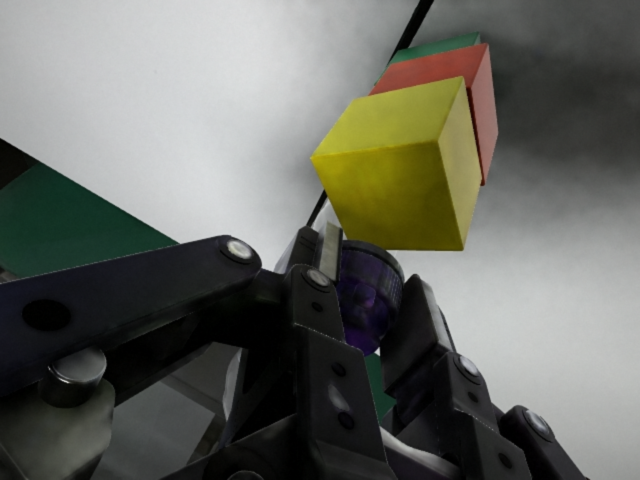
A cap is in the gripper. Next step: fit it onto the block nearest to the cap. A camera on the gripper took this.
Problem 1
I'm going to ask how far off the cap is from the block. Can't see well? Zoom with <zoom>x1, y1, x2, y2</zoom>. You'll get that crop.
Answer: <zoom>220, 80, 520, 380</zoom>
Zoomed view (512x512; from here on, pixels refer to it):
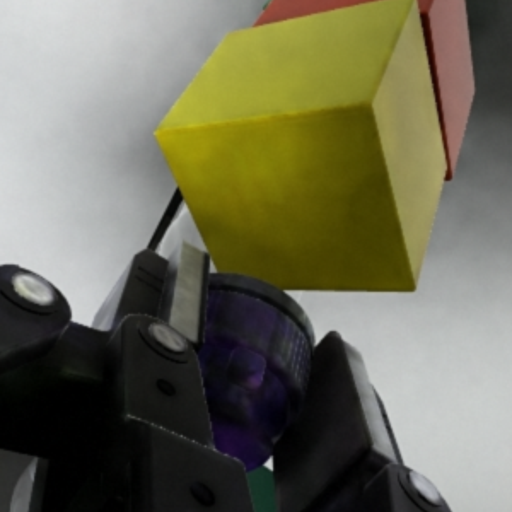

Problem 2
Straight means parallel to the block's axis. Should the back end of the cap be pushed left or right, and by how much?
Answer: Left, 6.4°

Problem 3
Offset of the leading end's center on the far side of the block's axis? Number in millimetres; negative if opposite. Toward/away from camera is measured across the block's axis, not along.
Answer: 6

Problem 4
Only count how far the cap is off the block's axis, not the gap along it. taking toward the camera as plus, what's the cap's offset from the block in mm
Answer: -6 mm

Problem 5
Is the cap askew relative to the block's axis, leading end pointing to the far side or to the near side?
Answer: Far side

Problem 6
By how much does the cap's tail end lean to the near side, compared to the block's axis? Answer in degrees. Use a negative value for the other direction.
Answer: 6.7
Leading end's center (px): (236, 330)
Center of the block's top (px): (284, 213)
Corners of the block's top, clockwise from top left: (150, 132), (371, 102), (417, 294), (223, 292)
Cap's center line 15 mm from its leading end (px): (220, 386)
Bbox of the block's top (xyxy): [150, 102, 417, 294]
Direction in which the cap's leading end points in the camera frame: [0.27, -0.65, 0.71]
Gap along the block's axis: 31 mm
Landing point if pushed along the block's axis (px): (281, 233)
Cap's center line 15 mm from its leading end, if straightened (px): (209, 387)
